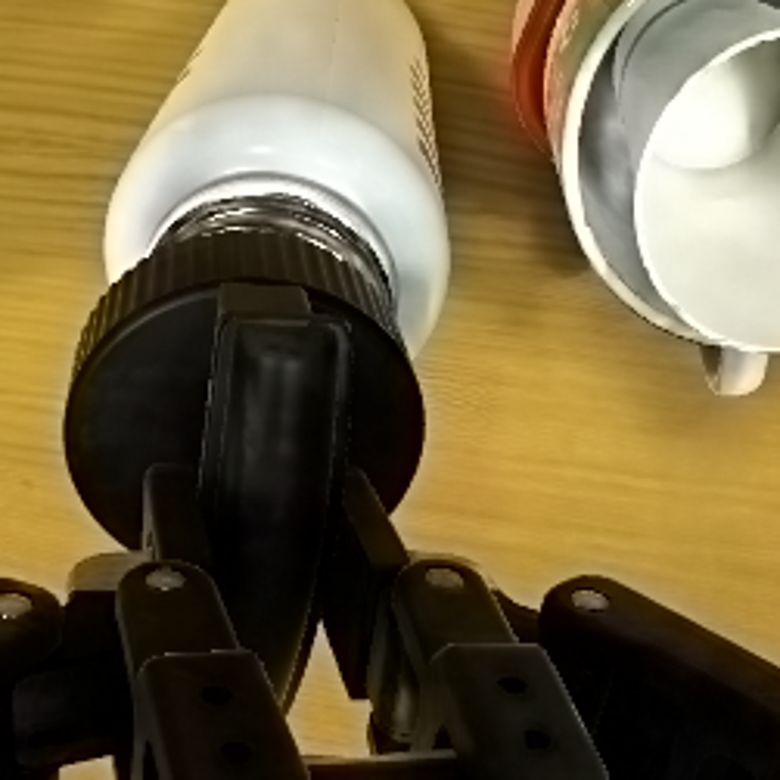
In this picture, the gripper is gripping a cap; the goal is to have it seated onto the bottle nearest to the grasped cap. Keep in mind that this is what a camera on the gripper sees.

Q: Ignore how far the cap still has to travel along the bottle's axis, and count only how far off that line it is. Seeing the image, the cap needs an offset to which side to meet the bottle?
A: The right
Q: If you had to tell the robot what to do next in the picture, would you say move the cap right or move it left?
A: I'd say move it right.
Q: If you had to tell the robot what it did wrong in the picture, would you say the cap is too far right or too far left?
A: I'd say it's too far left.
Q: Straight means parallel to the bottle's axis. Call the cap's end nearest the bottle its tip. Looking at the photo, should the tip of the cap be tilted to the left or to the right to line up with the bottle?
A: To the right.
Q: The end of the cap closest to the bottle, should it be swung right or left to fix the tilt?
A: It should be swung right.
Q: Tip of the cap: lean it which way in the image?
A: Right
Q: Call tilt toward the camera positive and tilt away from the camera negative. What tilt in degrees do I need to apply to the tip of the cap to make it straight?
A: +4°
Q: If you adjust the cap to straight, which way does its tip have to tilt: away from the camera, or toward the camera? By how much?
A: Toward the camera, 4 degrees
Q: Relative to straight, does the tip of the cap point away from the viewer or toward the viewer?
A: away
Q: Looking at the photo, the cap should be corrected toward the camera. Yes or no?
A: No
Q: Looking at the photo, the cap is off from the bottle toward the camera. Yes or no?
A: Yes
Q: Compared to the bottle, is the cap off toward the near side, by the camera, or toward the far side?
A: Toward the near side, 6.7 mm.
